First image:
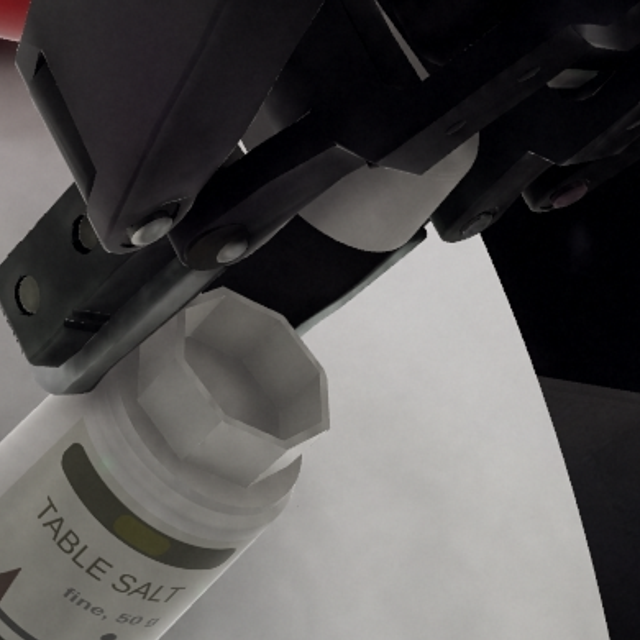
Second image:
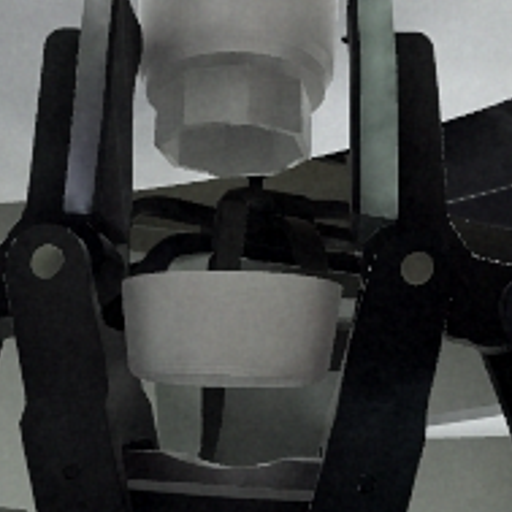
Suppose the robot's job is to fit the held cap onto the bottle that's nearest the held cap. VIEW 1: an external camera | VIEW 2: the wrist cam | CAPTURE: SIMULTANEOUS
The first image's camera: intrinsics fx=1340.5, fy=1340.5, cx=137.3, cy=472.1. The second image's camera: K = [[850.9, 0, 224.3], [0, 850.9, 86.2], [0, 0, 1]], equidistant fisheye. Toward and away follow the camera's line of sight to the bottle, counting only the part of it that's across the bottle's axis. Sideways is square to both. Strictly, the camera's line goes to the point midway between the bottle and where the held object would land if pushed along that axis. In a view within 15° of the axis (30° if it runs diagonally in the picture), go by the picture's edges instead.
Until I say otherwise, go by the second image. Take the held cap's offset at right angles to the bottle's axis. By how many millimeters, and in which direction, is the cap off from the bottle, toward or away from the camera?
15.8 mm toward the camera

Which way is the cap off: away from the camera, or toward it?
toward

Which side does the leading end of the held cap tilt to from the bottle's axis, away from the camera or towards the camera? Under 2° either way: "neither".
towards

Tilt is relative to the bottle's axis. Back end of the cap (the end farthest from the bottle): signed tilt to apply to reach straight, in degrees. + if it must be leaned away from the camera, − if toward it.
-4.5°

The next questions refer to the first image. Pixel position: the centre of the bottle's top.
[254, 365]

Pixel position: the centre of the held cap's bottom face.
[326, 143]

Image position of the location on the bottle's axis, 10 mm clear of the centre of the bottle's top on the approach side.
[295, 323]

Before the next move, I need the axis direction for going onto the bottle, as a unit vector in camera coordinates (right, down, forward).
[-0.51, 0.52, 0.68]

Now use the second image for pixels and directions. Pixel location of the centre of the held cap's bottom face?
[231, 288]

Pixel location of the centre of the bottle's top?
[233, 151]

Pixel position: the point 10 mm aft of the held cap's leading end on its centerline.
[229, 355]

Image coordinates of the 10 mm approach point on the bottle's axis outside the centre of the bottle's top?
[231, 204]

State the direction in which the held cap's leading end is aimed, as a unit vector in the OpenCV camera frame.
[0.03, -0.93, 0.37]

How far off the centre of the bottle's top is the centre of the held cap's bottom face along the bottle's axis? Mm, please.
28.3 mm

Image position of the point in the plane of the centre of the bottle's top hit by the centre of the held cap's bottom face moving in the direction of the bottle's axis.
[236, 114]

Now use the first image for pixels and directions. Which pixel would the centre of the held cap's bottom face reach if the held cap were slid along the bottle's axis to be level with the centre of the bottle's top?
[208, 276]
